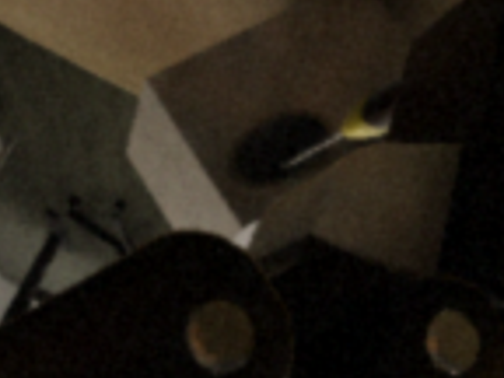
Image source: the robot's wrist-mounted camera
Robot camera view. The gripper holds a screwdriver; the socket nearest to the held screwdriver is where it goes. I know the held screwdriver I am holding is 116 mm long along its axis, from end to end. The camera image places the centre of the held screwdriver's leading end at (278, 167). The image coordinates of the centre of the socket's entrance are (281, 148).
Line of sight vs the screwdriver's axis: 30 degrees
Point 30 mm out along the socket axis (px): (329, 85)
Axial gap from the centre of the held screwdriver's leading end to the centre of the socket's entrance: 6.6 mm
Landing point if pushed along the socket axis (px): (269, 178)

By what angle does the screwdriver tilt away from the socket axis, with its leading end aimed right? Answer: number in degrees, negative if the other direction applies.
-12

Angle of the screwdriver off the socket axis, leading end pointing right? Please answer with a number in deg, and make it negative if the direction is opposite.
-12

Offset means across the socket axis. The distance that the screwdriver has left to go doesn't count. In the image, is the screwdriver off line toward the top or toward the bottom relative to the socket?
Toward the bottom

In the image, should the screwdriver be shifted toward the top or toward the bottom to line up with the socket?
Toward the top

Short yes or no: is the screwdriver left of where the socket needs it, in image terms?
Yes

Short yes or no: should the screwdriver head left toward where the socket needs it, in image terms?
No

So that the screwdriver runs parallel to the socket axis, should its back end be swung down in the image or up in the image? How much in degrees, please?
1 degree up
